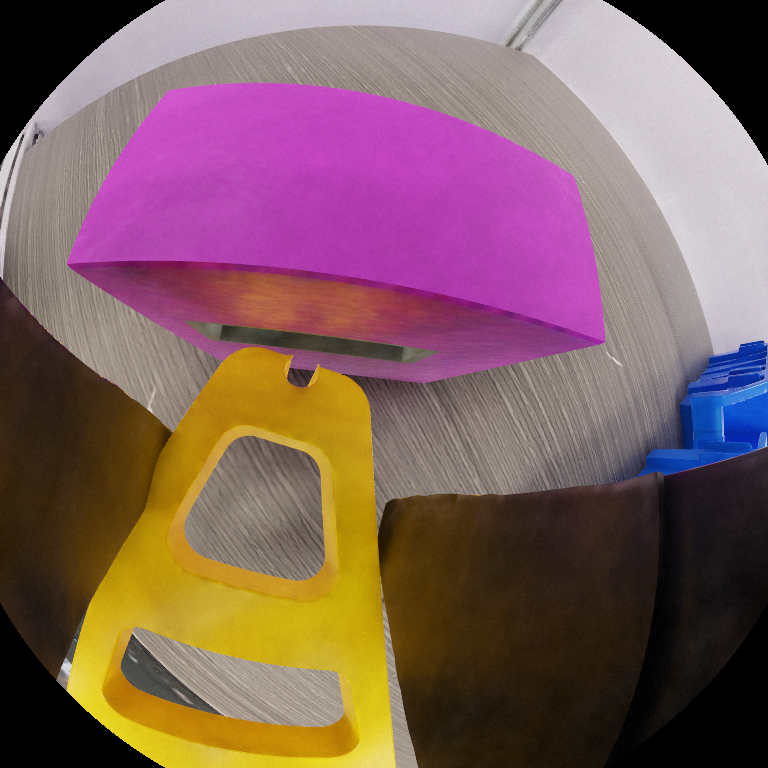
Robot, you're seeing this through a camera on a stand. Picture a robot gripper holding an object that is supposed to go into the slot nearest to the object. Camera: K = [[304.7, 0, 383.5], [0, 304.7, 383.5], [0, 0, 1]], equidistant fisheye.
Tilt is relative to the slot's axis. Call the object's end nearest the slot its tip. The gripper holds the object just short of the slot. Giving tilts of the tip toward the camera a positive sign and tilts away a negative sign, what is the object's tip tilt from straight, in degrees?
-15.4°
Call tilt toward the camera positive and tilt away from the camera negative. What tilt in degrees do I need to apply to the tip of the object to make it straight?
+15.4°
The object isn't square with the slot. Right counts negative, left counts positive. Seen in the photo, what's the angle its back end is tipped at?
10.5°
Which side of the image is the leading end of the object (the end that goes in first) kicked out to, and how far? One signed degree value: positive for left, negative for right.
-10.5°
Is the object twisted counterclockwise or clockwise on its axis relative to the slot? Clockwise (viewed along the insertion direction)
Clockwise
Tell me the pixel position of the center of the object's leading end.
x=301, y=370
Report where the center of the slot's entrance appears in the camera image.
x=310, y=343
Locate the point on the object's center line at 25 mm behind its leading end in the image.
x=272, y=467
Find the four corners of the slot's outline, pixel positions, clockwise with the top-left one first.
x=197, y=322, x=425, y=350, x=402, y=361, x=219, y=340
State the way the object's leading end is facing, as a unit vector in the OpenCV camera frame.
[0.19, -0.90, 0.39]
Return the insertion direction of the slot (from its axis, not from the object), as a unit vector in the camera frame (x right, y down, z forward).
[0.09, -0.99, 0.10]
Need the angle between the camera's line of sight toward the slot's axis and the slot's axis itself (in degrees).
78.1
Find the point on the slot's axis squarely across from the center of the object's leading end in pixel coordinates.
x=307, y=371
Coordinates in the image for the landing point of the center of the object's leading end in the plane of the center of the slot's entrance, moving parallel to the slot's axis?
x=305, y=342
